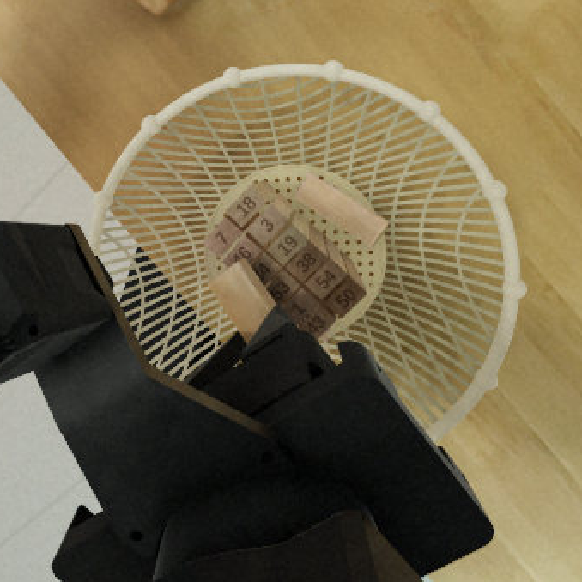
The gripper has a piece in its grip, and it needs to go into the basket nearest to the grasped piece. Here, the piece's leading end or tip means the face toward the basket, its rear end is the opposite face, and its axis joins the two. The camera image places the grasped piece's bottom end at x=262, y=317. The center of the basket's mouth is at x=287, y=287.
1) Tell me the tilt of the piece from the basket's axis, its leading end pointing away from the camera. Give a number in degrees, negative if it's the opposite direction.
6
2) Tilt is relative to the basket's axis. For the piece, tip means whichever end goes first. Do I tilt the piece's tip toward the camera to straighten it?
Yes.
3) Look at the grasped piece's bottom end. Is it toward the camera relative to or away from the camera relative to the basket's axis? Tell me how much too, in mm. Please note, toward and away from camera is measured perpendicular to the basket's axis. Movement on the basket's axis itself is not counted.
17.2 mm away
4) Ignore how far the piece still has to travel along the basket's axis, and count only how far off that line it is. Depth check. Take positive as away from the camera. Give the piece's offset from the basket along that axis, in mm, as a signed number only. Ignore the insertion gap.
+17.2
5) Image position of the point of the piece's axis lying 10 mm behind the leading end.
x=259, y=323
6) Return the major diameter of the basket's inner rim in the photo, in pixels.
422
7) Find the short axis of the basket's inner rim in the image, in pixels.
401
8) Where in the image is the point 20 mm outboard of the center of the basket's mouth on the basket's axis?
x=285, y=301
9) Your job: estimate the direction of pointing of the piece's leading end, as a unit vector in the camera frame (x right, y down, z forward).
[0.17, 0.00, 0.98]
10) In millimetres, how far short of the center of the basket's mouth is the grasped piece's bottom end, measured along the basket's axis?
Can't tell exactly from this far: probably 0 to 19 mm. A closer look would settle it.
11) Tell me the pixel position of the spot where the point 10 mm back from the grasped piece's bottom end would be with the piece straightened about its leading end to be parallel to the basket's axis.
x=260, y=325
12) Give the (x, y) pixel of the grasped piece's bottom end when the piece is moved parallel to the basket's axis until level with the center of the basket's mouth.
x=264, y=311
